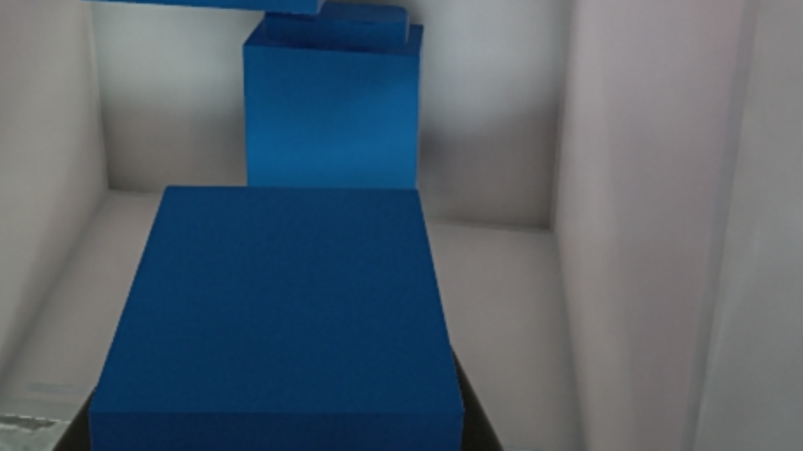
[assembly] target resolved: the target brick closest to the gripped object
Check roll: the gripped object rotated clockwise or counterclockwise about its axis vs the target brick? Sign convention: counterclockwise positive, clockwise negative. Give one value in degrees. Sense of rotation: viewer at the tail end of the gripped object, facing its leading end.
-2
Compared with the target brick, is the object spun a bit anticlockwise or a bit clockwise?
clockwise
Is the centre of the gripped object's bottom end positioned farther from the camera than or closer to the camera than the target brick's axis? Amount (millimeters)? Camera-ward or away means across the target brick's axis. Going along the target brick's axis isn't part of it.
2.1 mm farther
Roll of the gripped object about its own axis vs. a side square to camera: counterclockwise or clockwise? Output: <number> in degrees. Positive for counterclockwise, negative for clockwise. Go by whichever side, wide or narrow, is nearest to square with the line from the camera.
2
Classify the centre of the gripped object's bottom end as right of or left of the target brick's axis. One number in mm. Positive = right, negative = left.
2.3
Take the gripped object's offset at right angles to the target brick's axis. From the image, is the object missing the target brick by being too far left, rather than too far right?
No
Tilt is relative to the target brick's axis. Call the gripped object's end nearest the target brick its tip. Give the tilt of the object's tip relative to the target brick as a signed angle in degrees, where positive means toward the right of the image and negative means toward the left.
-11°
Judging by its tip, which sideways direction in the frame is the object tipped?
Left
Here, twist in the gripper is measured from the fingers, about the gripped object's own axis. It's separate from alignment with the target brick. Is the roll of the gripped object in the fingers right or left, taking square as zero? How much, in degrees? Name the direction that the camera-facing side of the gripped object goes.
2° right
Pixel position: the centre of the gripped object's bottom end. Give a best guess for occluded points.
(290, 310)
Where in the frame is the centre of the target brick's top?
(329, 148)
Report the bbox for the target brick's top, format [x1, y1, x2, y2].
[240, 43, 420, 249]
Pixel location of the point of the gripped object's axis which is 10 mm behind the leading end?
(287, 373)
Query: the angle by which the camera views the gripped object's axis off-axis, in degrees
43
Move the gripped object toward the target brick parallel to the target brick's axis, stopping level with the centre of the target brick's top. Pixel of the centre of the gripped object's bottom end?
(337, 162)
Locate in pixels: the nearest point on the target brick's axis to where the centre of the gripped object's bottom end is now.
(278, 292)
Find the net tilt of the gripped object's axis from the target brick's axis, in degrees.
11
